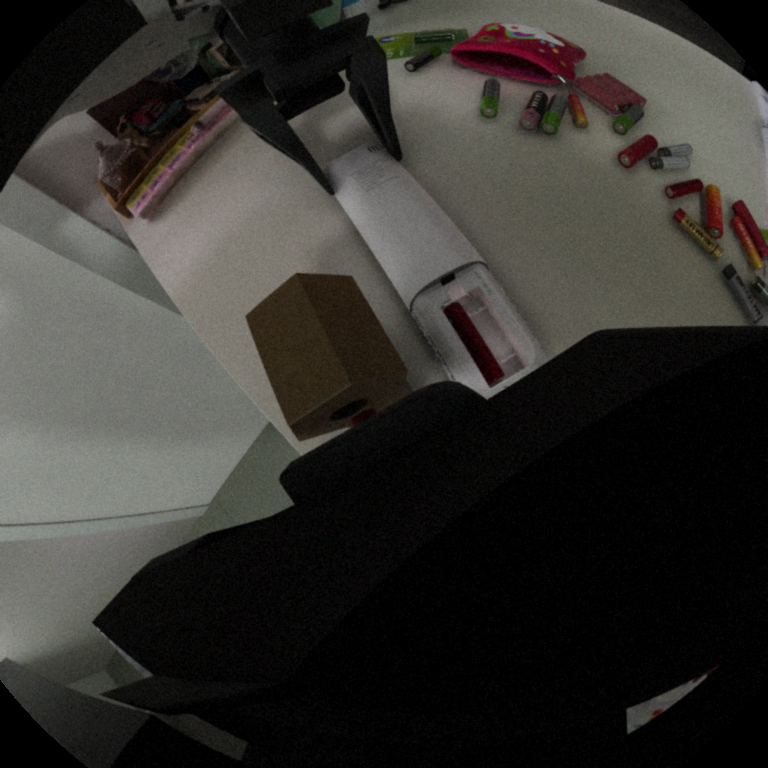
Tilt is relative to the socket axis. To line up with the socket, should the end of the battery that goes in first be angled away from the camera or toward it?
toward

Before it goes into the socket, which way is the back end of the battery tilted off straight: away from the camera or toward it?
The back end is tilted 4.2° toward the camera.

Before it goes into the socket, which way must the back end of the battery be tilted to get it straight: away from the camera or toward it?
The back end must be tilted 4.2° away from the camera.

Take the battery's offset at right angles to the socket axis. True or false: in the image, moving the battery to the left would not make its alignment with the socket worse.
True
